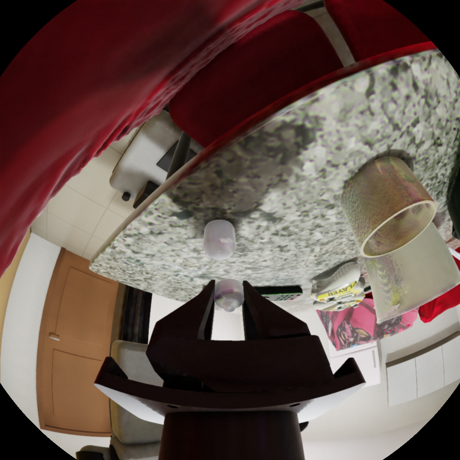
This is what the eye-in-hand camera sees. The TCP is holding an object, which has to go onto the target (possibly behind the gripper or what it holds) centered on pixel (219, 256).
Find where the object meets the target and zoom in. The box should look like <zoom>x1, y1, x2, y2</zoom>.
<zoom>160, 200, 290, 330</zoom>
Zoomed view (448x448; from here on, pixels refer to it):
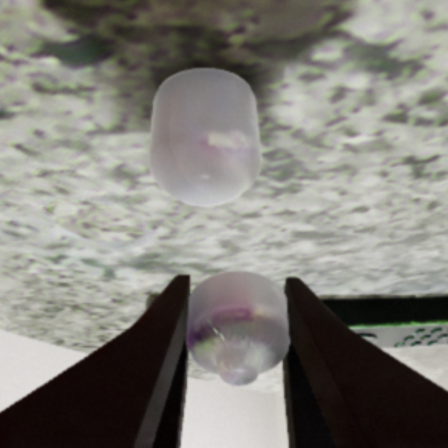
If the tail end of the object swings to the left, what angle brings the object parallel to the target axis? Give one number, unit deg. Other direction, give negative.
-1
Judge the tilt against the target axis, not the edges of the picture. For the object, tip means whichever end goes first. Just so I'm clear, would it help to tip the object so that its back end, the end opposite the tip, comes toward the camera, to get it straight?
No
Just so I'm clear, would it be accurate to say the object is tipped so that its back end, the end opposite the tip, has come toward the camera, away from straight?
Yes
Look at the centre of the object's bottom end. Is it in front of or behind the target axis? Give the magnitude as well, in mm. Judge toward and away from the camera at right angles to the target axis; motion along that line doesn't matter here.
in front, 5 mm
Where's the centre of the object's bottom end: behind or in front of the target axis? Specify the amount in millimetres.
in front, 5 mm
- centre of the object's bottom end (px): (237, 305)
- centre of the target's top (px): (205, 194)
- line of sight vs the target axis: 63°
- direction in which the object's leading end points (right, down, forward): [-0.02, -0.46, 0.89]
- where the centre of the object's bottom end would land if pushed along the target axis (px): (233, 184)
